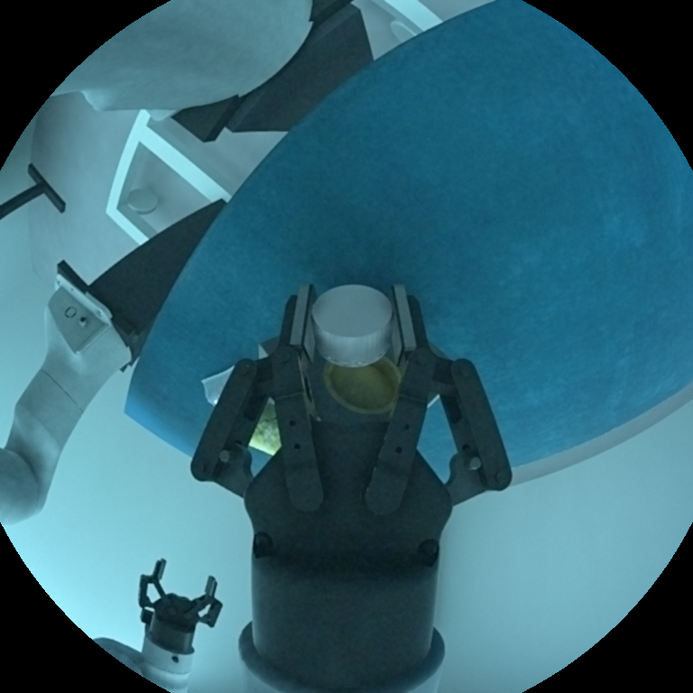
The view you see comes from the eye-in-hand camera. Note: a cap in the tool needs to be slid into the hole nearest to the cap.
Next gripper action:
Tilt the cap's back end 13° right and 7° to the far side, pivoting on its leading end. Move the cap 1.51 cm right and 0.53 cm to the far side. Then guide it straight in.
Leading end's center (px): (353, 337)
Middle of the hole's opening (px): (364, 377)
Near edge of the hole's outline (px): (355, 406)
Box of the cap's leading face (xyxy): [315, 312, 390, 367]
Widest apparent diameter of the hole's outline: 73 px
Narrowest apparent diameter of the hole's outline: 55 px
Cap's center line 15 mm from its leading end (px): (352, 317)
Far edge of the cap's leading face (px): (362, 313)
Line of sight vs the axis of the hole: 41°
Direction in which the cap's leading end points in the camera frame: [0.04, 0.66, 0.75]
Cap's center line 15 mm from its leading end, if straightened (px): (359, 316)
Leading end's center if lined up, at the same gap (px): (380, 341)
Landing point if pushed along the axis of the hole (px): (340, 375)
